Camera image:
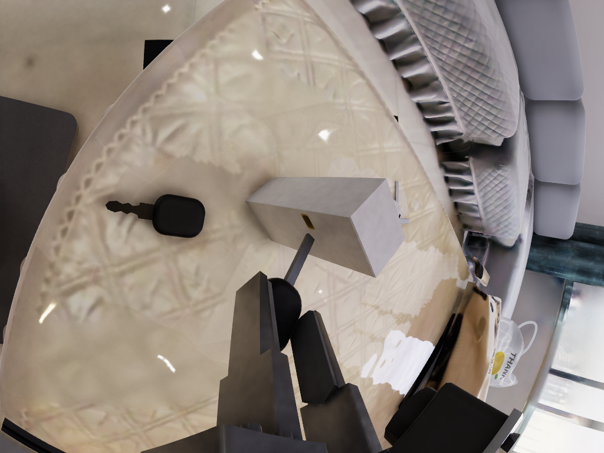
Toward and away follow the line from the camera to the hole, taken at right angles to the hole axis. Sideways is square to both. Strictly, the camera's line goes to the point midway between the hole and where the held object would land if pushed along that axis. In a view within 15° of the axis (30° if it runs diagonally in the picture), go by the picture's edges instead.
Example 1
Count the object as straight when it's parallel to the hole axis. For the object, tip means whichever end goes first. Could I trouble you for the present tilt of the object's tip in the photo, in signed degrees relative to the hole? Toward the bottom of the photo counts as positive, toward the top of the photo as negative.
-16.7°
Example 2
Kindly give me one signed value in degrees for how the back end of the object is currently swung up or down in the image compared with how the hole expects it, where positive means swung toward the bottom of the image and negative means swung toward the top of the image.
+16.7°
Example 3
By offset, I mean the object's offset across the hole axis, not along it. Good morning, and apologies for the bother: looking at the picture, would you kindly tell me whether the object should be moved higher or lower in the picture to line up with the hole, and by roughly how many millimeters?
Higher, by 7 mm
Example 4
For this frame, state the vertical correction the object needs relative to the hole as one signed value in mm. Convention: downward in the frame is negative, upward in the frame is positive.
+7 mm
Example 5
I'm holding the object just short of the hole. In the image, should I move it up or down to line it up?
up
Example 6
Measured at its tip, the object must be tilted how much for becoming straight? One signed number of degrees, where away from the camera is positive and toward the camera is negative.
-11.8°
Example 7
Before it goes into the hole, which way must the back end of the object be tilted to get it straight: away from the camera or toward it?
The back end must be tilted 11.8° away from the camera.
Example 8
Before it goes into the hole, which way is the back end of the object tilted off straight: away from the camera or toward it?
The back end is tilted 11.8° toward the camera.
